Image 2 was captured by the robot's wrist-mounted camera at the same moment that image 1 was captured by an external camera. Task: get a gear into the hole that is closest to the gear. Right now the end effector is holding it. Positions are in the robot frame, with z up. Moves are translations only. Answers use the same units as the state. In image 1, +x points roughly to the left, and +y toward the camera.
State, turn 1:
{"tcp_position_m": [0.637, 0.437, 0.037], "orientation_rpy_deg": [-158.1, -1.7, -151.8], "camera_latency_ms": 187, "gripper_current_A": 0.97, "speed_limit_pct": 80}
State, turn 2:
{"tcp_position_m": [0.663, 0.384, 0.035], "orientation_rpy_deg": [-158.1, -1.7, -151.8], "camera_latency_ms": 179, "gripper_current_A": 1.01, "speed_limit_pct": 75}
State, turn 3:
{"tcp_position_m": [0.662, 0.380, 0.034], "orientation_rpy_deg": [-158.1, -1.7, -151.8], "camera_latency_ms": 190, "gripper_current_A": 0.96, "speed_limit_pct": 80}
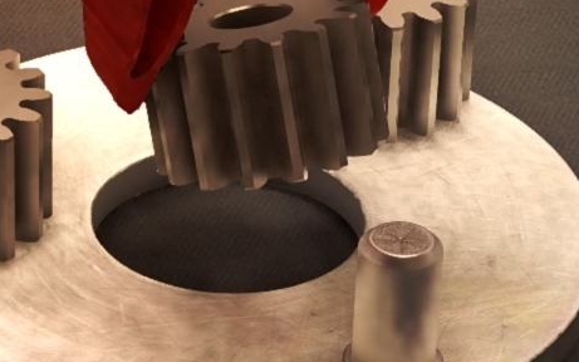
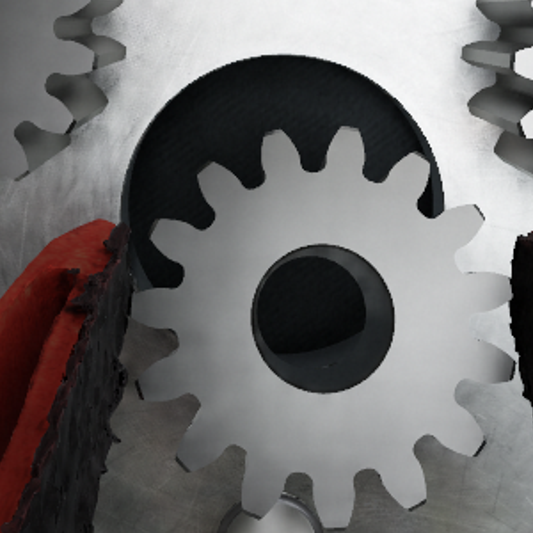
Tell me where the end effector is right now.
[0.662, 0.380, 0.034]

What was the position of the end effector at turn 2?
[0.663, 0.384, 0.035]

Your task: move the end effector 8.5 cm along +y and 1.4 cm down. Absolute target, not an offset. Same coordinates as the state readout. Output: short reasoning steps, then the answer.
Now at [0.662, 0.380, 0.034]
Move by [0.000, 0.085, -0.014]
x: 0.662 + 0.000 = 0.662
y: 0.380 + 0.085 = 0.465
z: 0.034 - 0.014 = 0.020
=> [0.662, 0.465, 0.020]

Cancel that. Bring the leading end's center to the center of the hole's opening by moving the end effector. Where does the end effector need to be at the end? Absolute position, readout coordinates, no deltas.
[0.669, 0.374, 0.016]

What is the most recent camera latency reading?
190 ms
